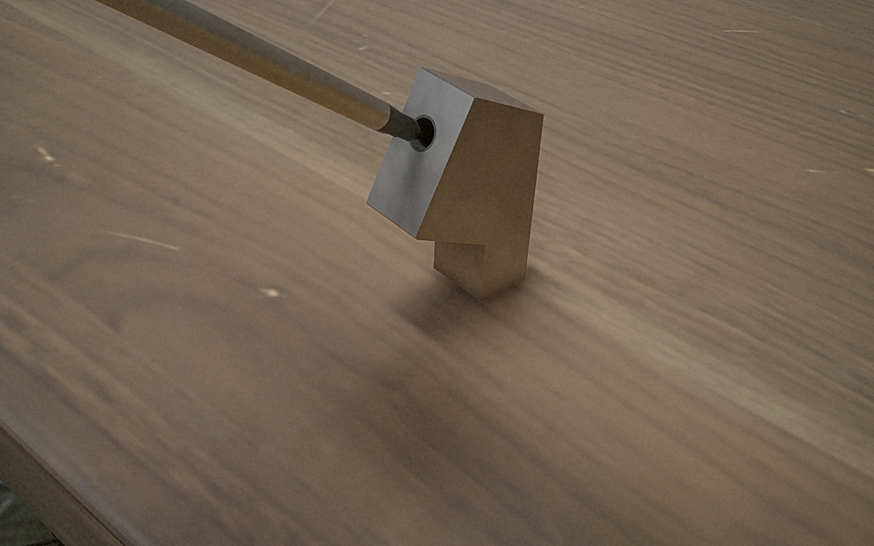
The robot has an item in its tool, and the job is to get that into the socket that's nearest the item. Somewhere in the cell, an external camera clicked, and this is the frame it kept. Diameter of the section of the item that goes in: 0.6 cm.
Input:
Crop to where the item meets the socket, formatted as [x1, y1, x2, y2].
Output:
[330, 80, 450, 200]
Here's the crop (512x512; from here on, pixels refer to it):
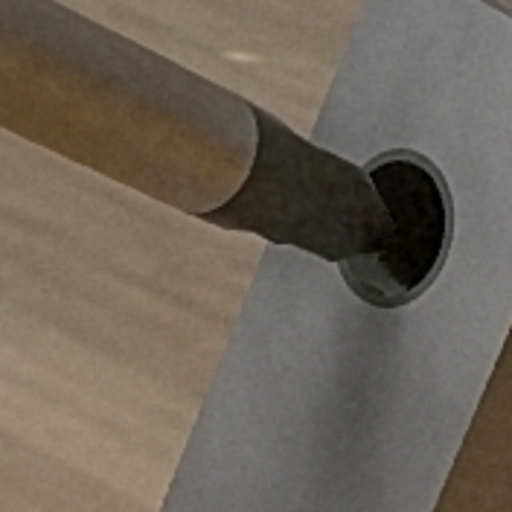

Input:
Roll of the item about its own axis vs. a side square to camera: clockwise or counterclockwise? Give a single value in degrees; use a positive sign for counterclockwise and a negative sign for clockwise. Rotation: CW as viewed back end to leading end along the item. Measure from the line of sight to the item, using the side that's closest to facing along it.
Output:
+5

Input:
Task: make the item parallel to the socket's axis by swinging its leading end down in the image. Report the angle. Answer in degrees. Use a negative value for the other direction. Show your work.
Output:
Leading end at (382, 237)
20 mm back along its center line: (122, 112)
If it were straight, that would be at (91, 181)
The difference has a component of 73.0 px up in the image
At about 22.34 px/mm, that's 73.0 / 22.34 = 3.3 mm
Its back end leans asin(3.3 / 20) = 9° that way, so its leading end points down in the image
Answer: -9

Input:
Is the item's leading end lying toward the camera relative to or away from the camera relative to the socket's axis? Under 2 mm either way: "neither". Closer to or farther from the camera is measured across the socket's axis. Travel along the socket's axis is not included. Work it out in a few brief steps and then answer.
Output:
Leading end at (382, 237), socket at (392, 228)
Gap along the axis ≈ 0.2 mm
Pushed straight in, it lands at (385, 237)
Its miss has a component of 5.6 px away from the camera
Scale that way ≈ 15.24 px/mm
Offset = 5.6 / 15.24 = 0.4 mm
Answer: neither

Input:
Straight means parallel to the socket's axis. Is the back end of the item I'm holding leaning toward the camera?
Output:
Yes.

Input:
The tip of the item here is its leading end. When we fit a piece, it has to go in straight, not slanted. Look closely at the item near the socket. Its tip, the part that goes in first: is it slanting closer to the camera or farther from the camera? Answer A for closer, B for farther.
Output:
B
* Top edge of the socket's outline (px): (405, 160)
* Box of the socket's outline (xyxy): [342, 160, 445, 296]
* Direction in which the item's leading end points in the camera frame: [0.57, 0.17, 0.80]
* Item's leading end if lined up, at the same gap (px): (389, 228)
